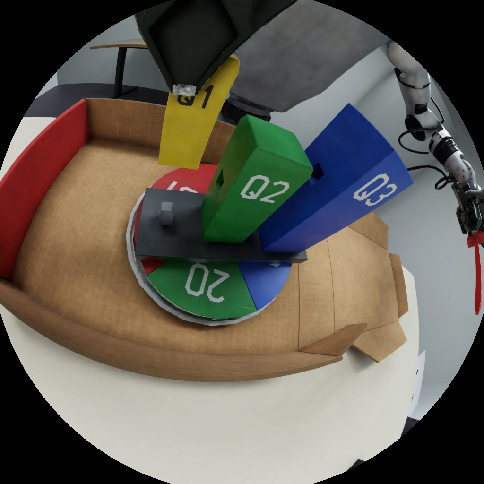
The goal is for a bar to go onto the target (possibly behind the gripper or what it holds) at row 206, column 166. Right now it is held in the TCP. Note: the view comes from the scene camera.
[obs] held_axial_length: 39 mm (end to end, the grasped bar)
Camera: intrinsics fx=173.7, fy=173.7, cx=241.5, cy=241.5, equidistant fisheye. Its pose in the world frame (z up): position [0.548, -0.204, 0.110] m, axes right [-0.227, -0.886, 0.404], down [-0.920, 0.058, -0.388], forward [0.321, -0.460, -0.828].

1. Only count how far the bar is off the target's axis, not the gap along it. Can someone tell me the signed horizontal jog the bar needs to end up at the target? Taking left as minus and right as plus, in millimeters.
-2.4 mm
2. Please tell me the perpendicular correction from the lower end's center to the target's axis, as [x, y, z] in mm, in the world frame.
[-6.1, 3.1, 0.0]
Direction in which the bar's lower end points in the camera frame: [-0.41, 0.38, 0.83]
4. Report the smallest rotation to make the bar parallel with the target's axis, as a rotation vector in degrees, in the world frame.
[0, 1, 0]
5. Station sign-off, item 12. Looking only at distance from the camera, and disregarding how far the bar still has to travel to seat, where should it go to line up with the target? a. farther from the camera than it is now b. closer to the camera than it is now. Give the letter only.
b
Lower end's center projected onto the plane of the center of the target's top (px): (173, 195)
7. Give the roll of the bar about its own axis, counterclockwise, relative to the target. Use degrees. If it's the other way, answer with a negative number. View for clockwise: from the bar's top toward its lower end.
0
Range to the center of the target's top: 8.2 cm
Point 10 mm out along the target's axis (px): (168, 192)
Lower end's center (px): (180, 154)
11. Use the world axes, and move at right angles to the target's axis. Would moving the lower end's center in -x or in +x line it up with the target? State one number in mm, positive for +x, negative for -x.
-6.1
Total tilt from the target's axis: 1 degree
